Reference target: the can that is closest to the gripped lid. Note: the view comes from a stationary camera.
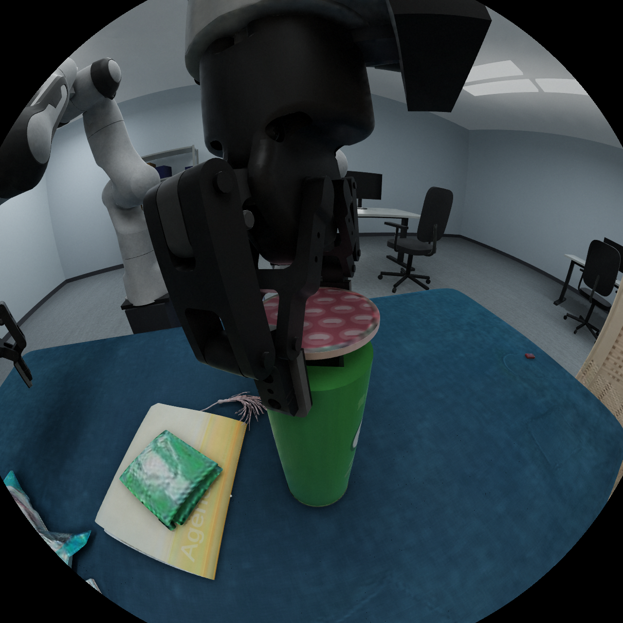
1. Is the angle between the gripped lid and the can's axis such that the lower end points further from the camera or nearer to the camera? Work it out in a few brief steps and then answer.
Lower end at (313, 318)
10 mm back along its center line: (312, 301)
If it were straight, that would be at (313, 301)
The difference has a component of 0.3 px further from the camera
At about 0.9 px/mm, that's 0.3 / 0.9 = 0.3 mm
Its tail end leans asin(0.3 / 10) = 2° that way, so its lower end points nearer to the camera
Answer: Nearer
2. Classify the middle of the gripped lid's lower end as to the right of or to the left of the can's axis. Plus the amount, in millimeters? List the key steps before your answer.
Lower end at (313, 318), can at (314, 346)
Gap along the axis ≈ 18.5 mm
Pushed straight on, it lands at (313, 345)
Its miss has a component of 0.7 px to the left
Scale that way ≈ 1.74 px/mm
Offset = 0.7 / 1.74 = 0.4 mm
Answer: Left, 0.4 mm
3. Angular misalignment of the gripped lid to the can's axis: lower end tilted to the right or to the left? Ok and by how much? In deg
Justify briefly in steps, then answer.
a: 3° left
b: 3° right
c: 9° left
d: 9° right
Lower end at (313, 318)
10 mm back along its center line: (312, 301)
If it were straight, that would be at (313, 301)
The difference has a component of 1.2 px to the left
At about 1.94 px/mm, that's 1.2 / 1.94 = 0.6 mm
Its tail end leans asin(0.6 / 10) = 3° that way, so its lower end points to the right
Answer: b
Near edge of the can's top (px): (313, 391)
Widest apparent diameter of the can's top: 119 px
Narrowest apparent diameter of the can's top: 75 px
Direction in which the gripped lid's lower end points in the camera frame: [0.06, 0.88, 0.47]
